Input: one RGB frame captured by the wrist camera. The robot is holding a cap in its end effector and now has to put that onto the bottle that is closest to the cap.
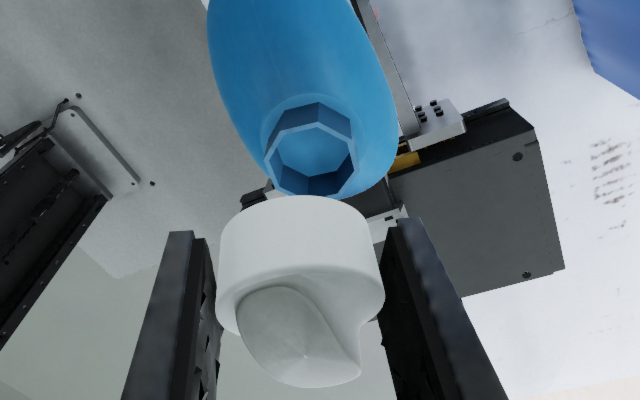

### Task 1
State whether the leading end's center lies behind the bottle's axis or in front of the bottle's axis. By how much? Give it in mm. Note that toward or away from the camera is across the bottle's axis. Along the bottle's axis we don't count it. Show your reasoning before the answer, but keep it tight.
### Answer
Leading end at (296, 241), bottle at (311, 165)
Gap along the axis ≈ 31.6 mm
Pushed straight on, it lands at (303, 163)
Its miss has a component of 1.0 px toward the viewer
Scale that way ≈ 3.09 px/mm
Offset = 1.0 / 3.09 = 0.3 mm
Final answer: 0.3 mm in front
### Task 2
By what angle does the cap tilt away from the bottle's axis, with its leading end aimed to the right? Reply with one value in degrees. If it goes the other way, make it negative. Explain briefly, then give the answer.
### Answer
Leading end at (296, 241)
20 mm back along its center line: (303, 333)
If it were straight, that would be at (288, 319)
The difference has a component of 15.9 px to the right
At about 5.57 px/mm, that's 15.9 / 5.57 = 2.9 mm
Its back end leans asin(2.9 / 20) = 8° that way, so its leading end points to the left
Final answer: -8
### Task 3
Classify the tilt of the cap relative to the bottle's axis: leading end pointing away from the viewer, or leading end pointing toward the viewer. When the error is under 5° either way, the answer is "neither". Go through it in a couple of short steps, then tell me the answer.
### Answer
If it were straight, the cap would be seen about 43° from end-on
It's seen about 57° from end-on
Its back end leans 57 - 43 = 14° away from the viewer, so its leading end points toward the viewer
Final answer: Toward
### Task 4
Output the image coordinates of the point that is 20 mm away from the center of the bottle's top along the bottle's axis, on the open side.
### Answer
(309, 210)
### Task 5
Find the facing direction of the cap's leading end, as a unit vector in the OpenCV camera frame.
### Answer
[-0.11, -0.78, 0.62]
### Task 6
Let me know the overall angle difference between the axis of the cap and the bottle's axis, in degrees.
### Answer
17
